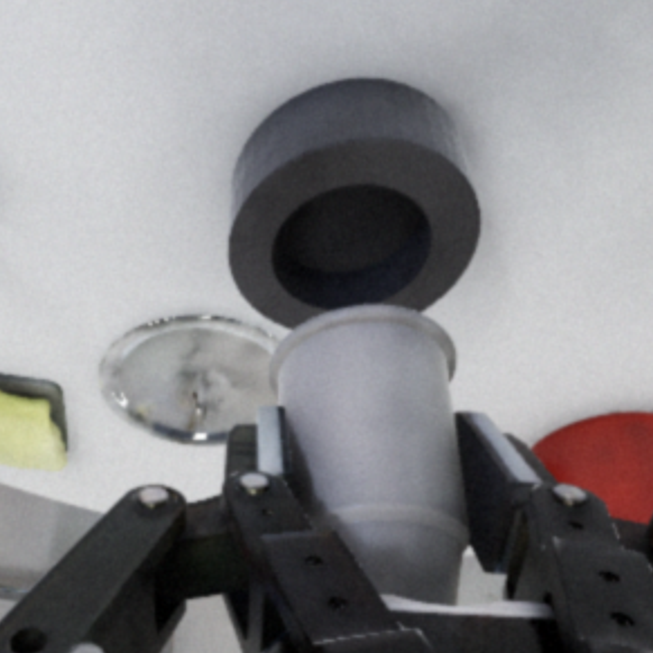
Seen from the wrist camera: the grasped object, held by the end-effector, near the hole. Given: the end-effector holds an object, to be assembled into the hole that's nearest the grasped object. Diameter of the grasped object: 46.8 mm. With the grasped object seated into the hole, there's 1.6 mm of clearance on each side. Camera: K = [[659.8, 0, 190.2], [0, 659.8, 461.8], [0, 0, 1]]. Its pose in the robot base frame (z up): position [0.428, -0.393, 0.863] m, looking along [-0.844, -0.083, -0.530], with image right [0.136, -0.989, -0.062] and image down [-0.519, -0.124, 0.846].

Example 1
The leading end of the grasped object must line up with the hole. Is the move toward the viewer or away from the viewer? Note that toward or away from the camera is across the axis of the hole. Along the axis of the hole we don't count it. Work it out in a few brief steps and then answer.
Leading end at (359, 365), hole at (349, 253)
Gap along the axis ≈ 57.7 mm
Pushed straight in, it lands at (345, 220)
Its miss has a component of 33.3 px toward the viewer
Scale that way ≈ 2.57 px/mm
Offset = 33.3 / 2.57 = 13.0 mm
Final answer: Away
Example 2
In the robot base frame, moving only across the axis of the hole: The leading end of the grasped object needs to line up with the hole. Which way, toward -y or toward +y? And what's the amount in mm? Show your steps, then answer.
Move to the right ≈ 0.4 mm, along [0.40, -0.92, 0.00]
Move away from the viewer ≈ 13.0 mm, along [-0.92, -0.40, 0.00]
y: 0.4 × -0.92 + 13.0 × -0.4 = -5.6 mm
Final answer: -y, 5.6 mm
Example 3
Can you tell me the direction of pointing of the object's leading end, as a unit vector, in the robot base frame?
[0.01, 0.00, -1.00]
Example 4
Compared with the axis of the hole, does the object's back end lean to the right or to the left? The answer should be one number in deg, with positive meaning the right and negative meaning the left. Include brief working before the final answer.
Leading end at (359, 365)
50 mm back along its center line: (373, 542)
If it were straight, that would be at (375, 541)
The difference has a component of 2.0 px to the left
At about 4.72 px/mm, that's 2.0 / 4.72 = 0.4 mm
Its back end leans asin(0.4 / 50) = 0° that way
Final answer: 0
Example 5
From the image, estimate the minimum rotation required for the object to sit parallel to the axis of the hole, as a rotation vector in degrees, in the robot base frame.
[0, 1, 0]
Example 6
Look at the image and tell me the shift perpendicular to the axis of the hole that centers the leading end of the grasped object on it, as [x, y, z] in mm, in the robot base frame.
[-11.7, -5.6, 0.0]
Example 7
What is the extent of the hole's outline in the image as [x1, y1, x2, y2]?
[271, 185, 431, 309]
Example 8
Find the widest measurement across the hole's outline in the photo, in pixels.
163 px
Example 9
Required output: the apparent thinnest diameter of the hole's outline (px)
122 px
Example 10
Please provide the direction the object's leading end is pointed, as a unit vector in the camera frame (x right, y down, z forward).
[0.07, -0.85, 0.52]
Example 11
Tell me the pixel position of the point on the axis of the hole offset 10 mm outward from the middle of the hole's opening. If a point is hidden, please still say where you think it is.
(351, 275)
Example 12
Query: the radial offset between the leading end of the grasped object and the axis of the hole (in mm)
13.0 mm
